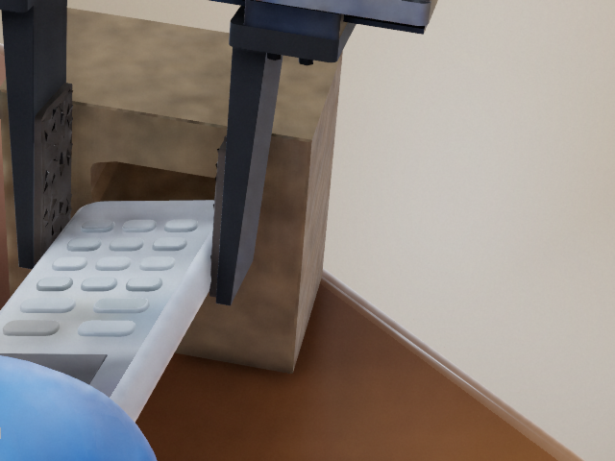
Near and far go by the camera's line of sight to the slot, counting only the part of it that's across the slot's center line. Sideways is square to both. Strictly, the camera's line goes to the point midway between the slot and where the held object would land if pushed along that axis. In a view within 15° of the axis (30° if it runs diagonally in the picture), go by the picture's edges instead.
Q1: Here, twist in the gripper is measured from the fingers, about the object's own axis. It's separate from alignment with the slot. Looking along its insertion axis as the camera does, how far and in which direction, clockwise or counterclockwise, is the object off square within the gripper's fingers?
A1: It's 11° counterclockwise off square in the fingers.
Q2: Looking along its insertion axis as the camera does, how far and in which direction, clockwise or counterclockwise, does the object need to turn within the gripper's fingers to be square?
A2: It needs to turn 11° clockwise in the fingers.
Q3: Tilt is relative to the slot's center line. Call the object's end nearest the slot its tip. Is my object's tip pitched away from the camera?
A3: Yes.
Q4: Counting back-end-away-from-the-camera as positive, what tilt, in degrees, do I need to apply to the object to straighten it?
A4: 11 degrees
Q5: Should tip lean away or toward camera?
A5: toward
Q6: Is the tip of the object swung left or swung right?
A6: It's swung right.
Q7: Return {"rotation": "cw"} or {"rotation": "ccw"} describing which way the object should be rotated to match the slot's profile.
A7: {"rotation": "cw"}
